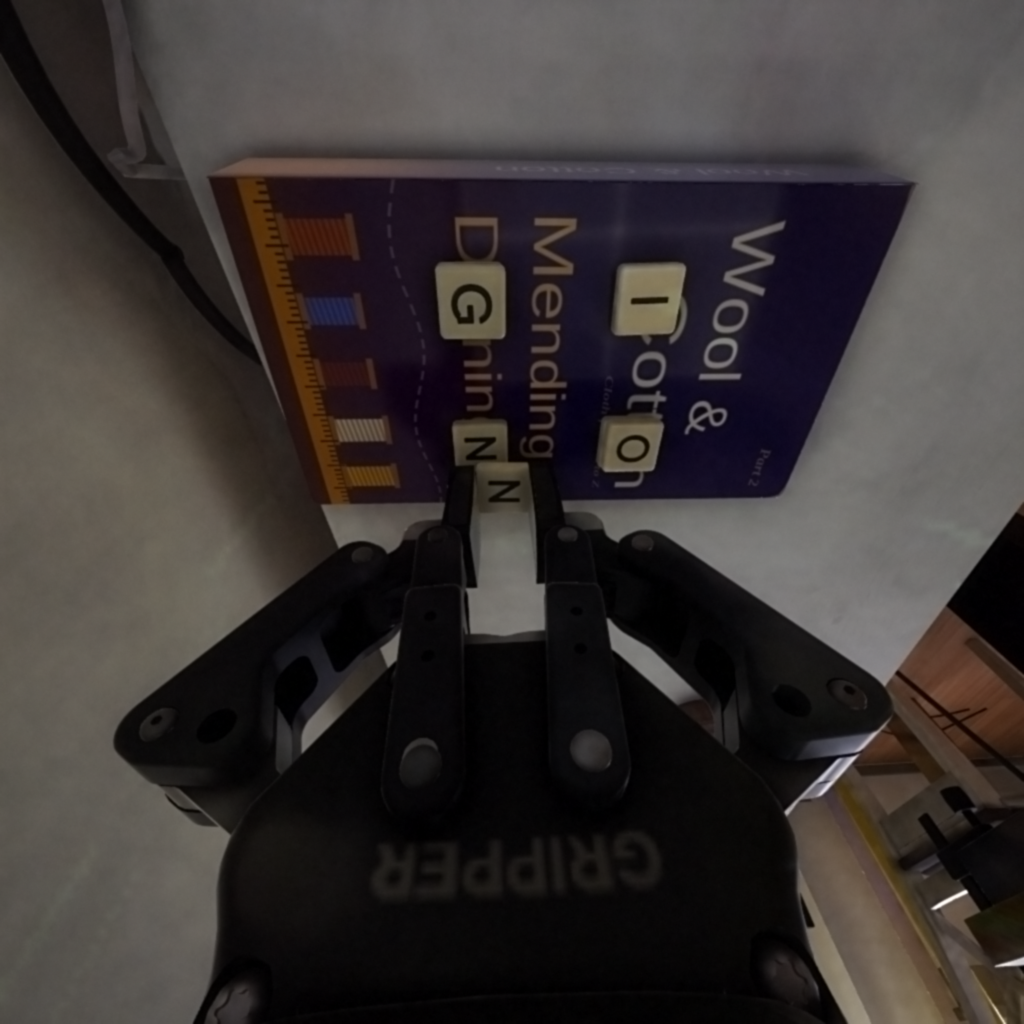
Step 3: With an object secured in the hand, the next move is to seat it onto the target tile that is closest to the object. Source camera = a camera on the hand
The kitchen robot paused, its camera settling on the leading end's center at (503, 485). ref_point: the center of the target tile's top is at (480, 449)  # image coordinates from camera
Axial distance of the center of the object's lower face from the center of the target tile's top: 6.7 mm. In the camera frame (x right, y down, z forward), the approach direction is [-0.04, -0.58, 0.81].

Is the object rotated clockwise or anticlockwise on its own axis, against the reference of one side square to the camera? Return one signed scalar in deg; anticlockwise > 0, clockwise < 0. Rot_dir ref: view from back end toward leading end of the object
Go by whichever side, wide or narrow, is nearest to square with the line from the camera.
-2

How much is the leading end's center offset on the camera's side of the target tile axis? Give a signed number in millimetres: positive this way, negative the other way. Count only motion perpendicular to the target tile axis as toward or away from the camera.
-11

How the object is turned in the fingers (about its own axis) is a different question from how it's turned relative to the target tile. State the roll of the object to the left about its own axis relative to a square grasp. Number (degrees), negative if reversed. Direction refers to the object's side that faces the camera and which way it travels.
-3

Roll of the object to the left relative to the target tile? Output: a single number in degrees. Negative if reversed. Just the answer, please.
-1

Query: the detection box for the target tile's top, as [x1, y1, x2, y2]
[451, 423, 508, 473]

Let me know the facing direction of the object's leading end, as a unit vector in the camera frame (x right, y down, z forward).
[-0.04, -0.57, 0.82]

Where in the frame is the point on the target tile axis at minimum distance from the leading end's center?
(480, 458)

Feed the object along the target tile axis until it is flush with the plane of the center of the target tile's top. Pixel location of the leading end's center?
(503, 476)
